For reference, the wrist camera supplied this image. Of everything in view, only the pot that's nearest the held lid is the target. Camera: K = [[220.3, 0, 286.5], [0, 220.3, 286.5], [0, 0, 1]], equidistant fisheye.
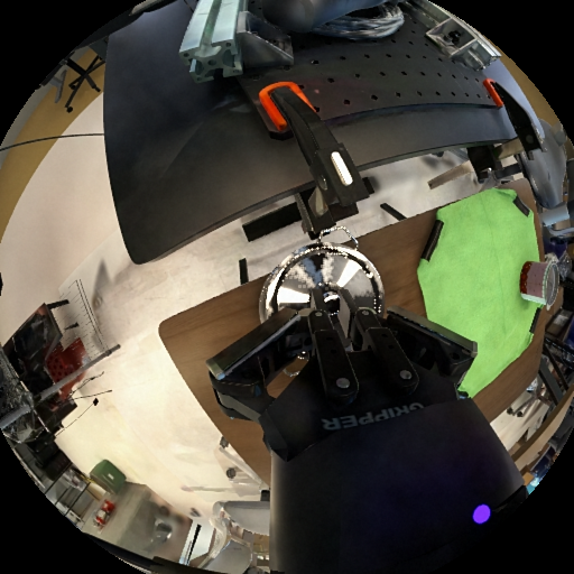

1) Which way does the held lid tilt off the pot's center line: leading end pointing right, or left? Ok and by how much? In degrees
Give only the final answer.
0°

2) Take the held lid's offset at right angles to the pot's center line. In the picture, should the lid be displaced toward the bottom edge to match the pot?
Yes

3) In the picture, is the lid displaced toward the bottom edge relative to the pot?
No

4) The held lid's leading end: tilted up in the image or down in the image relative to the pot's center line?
down

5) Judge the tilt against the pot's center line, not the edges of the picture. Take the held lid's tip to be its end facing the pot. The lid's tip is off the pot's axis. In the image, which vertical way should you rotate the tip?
Up

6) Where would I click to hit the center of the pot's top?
(316, 308)

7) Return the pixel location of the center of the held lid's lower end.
(328, 302)

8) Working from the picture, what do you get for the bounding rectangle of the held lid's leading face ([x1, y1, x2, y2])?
[266, 242, 384, 362]

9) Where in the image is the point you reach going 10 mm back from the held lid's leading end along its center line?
(330, 303)

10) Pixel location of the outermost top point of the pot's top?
(318, 249)

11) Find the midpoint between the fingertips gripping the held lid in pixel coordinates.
(328, 299)

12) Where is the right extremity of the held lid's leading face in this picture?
(384, 302)

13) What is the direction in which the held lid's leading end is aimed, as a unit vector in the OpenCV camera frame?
[0.01, 0.03, 1.00]

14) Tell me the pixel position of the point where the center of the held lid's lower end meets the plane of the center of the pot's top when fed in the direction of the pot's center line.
(325, 300)

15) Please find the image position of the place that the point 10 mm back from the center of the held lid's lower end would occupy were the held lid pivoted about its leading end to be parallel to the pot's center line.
(330, 305)
